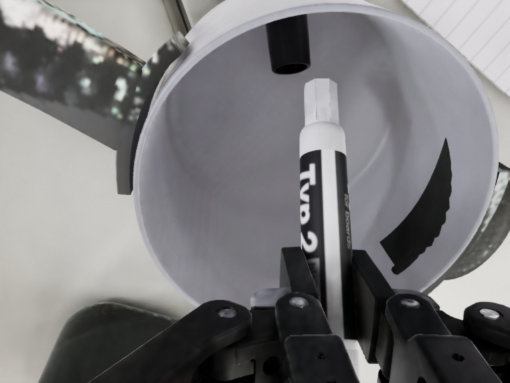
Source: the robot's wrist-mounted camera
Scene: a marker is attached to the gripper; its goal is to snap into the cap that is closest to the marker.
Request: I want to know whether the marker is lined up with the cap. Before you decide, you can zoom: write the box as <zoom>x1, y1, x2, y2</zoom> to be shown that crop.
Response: <zoom>220, 10, 410, 200</zoom>
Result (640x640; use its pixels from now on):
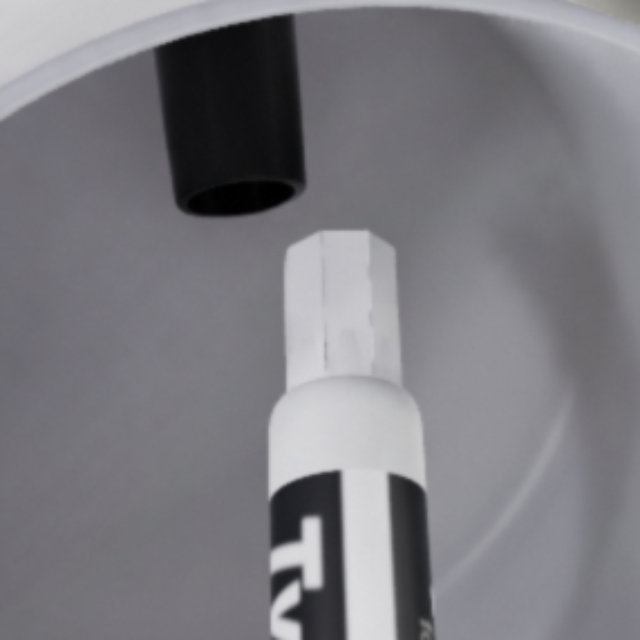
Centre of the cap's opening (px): [240, 198]
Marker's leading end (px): [338, 260]
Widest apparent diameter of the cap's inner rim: 109 px
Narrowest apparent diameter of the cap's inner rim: 33 px
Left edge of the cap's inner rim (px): [186, 206]
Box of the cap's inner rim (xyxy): [186, 180, 295, 215]
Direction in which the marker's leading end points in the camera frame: [0.01, -0.94, 0.34]
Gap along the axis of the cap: 11.3 mm
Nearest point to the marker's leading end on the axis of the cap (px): [250, 289]
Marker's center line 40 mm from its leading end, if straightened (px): [376, 604]
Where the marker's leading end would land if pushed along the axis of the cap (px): [328, 164]
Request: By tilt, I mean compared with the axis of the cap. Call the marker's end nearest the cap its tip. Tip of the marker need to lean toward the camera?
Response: Yes
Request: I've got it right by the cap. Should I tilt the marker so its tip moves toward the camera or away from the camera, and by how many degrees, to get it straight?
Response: Tip toward the camera, 17°
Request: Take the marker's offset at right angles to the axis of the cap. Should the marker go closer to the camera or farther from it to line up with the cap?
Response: Farther
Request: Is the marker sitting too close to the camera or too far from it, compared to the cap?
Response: Too close
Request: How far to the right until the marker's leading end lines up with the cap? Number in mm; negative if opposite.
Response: -10.6
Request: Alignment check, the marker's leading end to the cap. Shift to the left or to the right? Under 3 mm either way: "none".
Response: Left
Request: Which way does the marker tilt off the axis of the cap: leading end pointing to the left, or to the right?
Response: Right
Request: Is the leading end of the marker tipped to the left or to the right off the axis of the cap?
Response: Right
